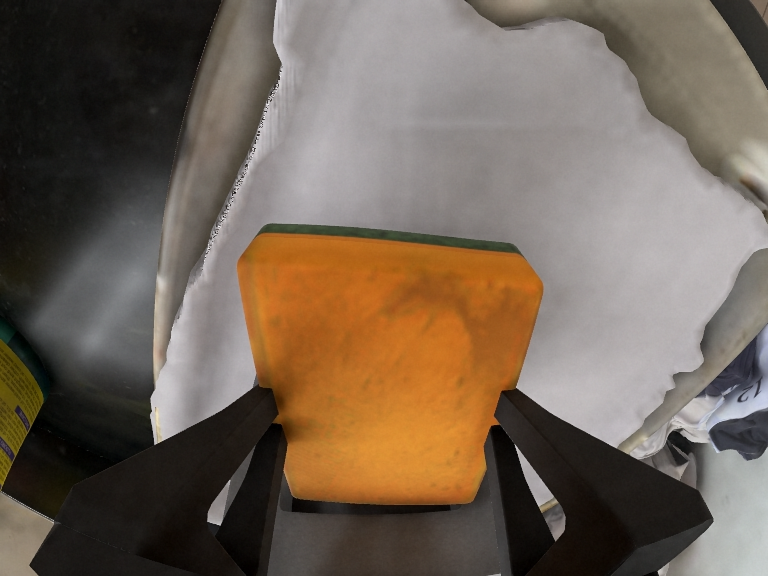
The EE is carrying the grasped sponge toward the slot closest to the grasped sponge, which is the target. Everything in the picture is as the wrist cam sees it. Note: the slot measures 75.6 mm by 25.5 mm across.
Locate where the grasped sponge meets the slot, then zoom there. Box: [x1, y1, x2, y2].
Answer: [230, 80, 690, 540]
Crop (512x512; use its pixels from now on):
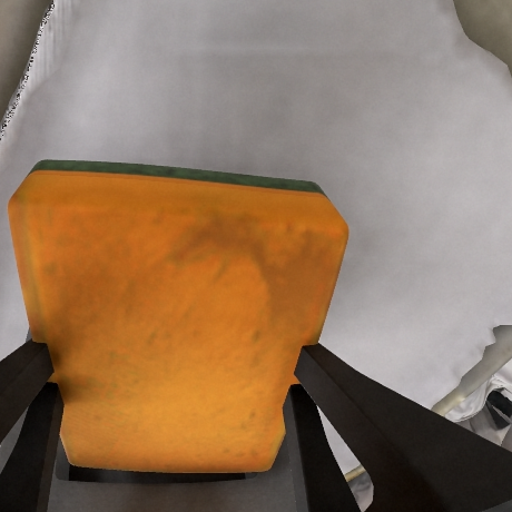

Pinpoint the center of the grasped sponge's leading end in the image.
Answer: (170, 449)

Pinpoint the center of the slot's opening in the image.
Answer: (155, 453)

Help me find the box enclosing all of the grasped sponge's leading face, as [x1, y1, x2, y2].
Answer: [71, 420, 268, 472]

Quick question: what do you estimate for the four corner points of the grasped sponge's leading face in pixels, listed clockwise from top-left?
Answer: (79, 420), (260, 425), (268, 472), (71, 467)

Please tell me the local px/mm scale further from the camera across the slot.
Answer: 2.3

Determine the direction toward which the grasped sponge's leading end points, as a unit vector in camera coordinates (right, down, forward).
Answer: [-0.03, 0.86, 0.51]

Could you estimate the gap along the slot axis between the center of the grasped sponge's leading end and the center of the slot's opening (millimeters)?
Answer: 5

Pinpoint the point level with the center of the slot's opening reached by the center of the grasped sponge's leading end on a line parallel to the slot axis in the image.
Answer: (170, 454)

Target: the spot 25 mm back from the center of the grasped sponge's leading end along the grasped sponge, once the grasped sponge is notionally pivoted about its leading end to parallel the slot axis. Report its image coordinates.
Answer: (171, 418)

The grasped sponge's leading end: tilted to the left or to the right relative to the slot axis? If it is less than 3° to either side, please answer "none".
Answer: none

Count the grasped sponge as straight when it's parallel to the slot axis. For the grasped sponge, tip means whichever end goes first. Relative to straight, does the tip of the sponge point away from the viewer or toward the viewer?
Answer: toward

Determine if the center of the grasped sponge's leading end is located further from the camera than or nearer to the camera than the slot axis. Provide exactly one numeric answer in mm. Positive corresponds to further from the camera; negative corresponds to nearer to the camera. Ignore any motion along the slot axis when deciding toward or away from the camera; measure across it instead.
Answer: -1

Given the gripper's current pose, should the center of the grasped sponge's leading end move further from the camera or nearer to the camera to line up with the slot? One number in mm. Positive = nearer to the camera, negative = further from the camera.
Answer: -1

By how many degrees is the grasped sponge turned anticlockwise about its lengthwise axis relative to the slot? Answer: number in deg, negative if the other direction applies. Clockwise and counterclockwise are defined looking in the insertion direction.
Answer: -2
